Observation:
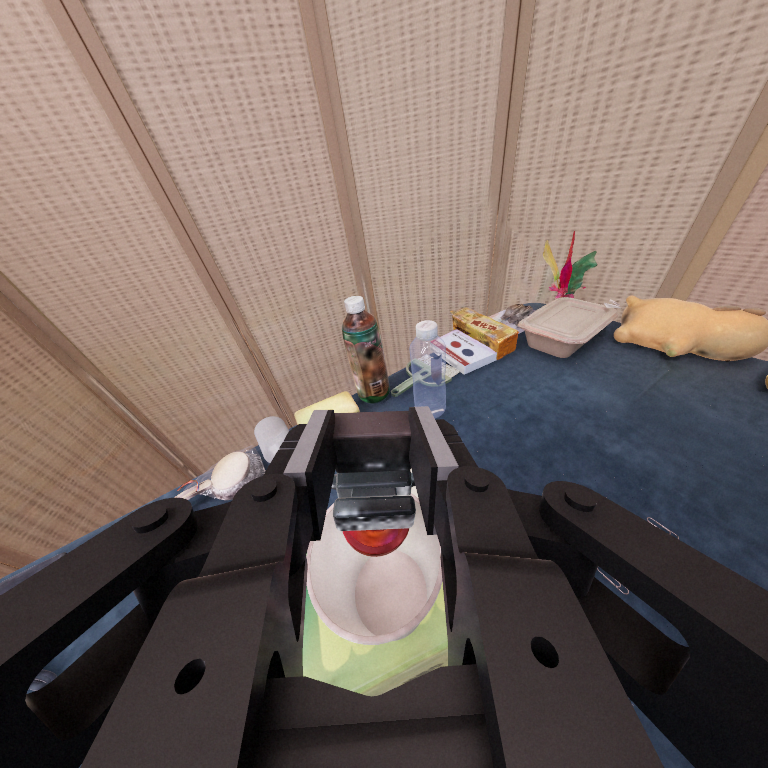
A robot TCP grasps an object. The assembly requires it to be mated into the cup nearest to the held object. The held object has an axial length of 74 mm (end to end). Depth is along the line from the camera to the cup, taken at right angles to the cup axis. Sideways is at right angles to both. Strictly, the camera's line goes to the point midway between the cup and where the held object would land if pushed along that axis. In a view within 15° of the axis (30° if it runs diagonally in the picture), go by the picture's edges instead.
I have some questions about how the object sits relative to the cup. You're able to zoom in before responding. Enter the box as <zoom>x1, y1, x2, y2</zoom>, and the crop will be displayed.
<zoom>170, 380, 510, 720</zoom>
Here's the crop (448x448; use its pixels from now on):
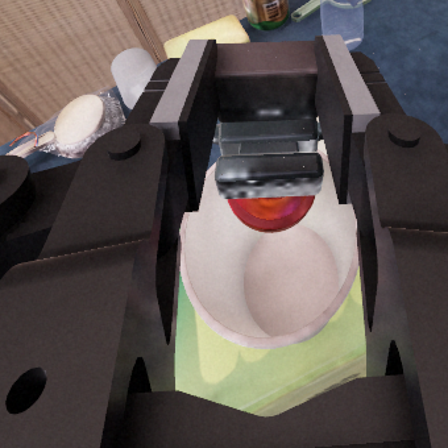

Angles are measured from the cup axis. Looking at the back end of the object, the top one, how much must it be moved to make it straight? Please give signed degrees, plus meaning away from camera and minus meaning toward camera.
+4.0°

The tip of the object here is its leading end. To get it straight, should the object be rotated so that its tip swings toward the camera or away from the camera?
Toward the camera

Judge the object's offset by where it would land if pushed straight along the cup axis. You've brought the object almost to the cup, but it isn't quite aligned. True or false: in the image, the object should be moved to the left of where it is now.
True

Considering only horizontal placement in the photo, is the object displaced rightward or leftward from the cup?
It's displaced rightward.

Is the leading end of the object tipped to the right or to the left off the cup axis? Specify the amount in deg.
Left, 7.3°

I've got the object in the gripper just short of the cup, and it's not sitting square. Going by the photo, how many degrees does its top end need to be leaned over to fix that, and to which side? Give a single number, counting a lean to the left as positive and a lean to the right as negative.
7.3°

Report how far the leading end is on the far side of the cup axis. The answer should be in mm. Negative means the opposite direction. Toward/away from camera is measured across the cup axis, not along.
8.9

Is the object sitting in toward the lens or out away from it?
out

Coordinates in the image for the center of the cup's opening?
[269, 221]

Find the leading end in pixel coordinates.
[271, 183]

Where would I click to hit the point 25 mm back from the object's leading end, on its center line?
[270, 153]

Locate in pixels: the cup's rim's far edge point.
[241, 150]

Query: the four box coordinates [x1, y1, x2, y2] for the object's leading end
[226, 141, 315, 234]

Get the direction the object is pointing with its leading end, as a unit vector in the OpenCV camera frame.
[0.00, 0.76, 0.64]

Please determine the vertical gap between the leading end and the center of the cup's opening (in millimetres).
9.4 mm

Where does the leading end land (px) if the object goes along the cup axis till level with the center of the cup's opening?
[274, 193]

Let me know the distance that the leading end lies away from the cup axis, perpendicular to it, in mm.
11.0 mm
